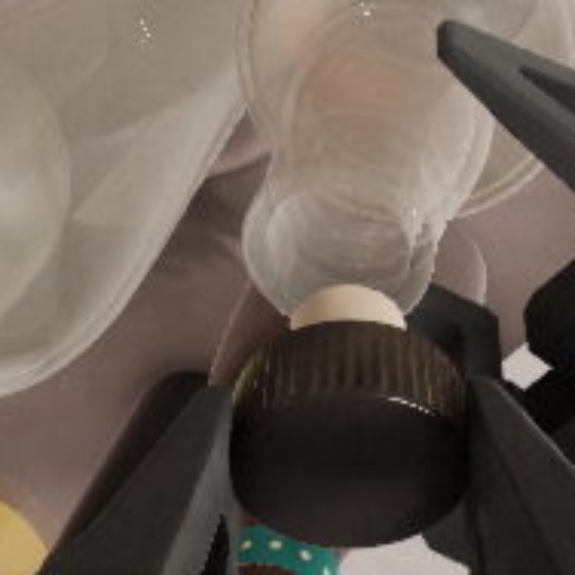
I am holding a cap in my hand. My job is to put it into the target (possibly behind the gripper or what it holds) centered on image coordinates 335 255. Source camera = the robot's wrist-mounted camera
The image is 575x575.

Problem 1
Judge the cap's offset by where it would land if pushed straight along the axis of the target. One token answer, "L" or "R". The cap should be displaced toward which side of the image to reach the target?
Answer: L

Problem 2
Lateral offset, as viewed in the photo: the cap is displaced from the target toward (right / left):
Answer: Right

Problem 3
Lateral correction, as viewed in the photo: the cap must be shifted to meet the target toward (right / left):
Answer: Left

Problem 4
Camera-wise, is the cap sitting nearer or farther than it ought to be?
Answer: nearer

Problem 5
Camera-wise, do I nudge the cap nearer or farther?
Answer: farther

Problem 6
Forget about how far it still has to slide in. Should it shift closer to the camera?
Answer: No

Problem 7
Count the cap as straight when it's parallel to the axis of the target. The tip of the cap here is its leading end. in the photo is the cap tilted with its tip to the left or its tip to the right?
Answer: left

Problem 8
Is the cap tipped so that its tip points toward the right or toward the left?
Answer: Its tip points toward the left.

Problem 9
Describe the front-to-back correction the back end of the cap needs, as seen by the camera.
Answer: Leaning toward the camera
